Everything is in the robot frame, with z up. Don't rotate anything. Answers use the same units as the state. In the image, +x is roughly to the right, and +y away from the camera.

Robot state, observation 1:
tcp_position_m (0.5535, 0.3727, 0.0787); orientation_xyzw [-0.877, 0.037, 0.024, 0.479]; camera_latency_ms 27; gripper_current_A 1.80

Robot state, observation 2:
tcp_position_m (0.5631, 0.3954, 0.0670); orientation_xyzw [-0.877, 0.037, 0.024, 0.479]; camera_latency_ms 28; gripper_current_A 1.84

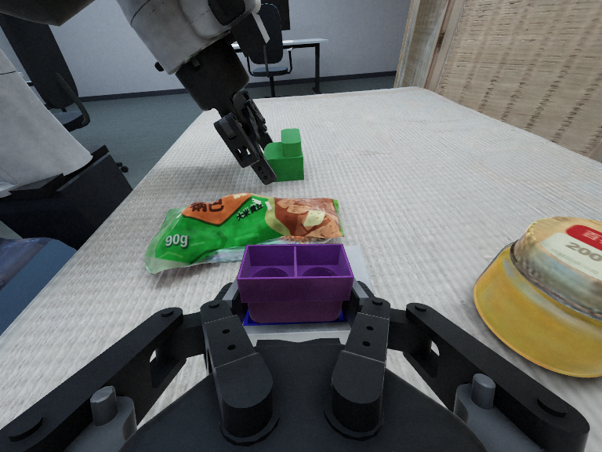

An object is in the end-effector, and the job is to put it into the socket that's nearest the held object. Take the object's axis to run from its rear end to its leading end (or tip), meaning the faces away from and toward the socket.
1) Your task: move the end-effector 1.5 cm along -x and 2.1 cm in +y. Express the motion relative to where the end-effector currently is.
(-0.0150, 0.0210, 0.0000)
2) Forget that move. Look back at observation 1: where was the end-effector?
(0.5535, 0.3727, 0.0787)
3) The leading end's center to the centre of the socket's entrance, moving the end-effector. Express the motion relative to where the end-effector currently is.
(0.0002, 0.0065, -0.0053)
